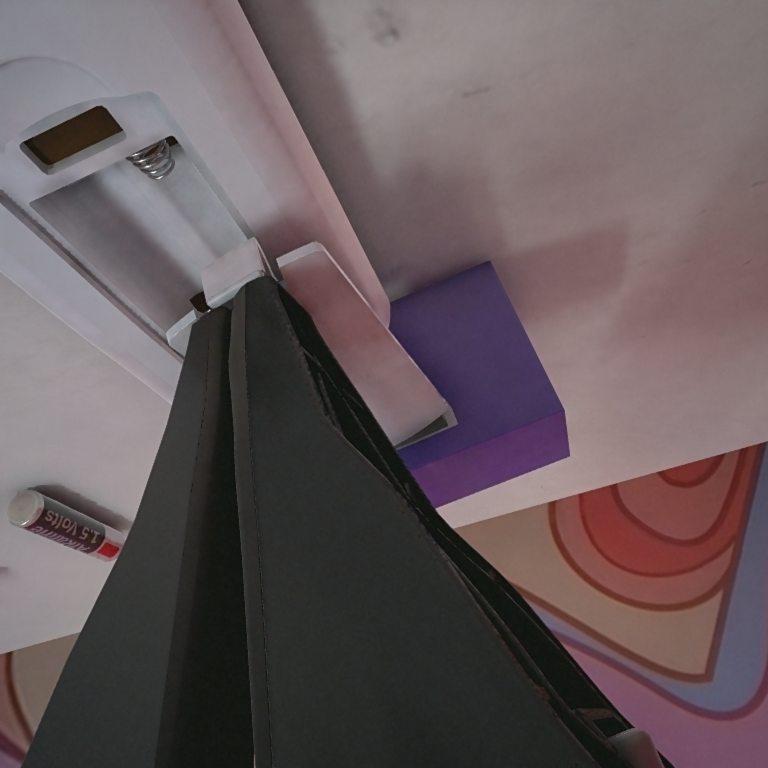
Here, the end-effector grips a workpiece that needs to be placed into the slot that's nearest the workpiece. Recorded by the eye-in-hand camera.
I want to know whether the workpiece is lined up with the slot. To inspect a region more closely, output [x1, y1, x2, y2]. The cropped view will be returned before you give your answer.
[130, 130, 590, 590]
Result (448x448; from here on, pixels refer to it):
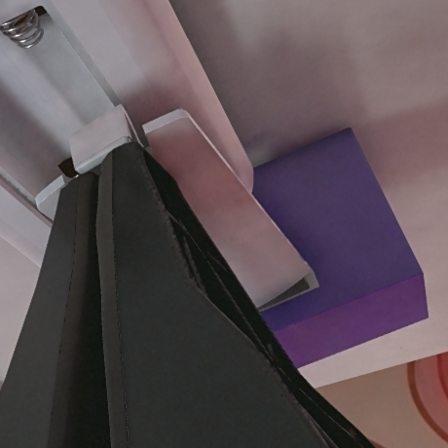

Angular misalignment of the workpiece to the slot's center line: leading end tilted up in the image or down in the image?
Up

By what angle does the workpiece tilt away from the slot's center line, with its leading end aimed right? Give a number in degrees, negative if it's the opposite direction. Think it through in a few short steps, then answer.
Leading end at (261, 299)
50 mm back along its center line: (146, 193)
If it were straight, that would be at (176, 176)
The difference has a component of 29.5 px left
At about 6.2 px/mm, that's 29.5 / 6.2 = 4.8 mm
Its back end leans asin(4.8 / 50) = 6° that way, so its leading end points right
Final answer: 6

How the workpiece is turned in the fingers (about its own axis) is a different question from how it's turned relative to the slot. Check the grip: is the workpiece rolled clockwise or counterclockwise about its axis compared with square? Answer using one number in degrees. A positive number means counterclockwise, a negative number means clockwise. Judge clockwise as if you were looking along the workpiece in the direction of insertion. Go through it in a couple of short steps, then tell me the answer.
Across its leading end, its midline runs from (225, 319) to (298, 279)
Square in the fingers, that would run from (225, 318) to (299, 280)
So it's rolled about 2° counterclockwise
Final answer: 2

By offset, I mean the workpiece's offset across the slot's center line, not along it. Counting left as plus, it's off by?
-3.8 mm

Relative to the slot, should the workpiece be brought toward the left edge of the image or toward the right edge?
It should be brought toward the left edge.

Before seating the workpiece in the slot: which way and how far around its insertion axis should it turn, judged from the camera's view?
clockwise 5°

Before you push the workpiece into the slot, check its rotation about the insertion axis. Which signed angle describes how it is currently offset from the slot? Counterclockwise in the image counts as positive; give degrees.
+5°
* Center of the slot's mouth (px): (245, 301)
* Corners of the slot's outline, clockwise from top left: (183, 312), (301, 264), (310, 289), (190, 337)
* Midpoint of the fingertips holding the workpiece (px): (122, 191)
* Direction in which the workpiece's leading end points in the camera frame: [0.37, 0.39, 0.84]
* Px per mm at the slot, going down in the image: 4.2

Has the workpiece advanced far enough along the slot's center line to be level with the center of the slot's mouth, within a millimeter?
Yes
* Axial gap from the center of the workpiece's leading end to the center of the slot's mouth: 0.5 mm
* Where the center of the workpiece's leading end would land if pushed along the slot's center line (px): (262, 300)
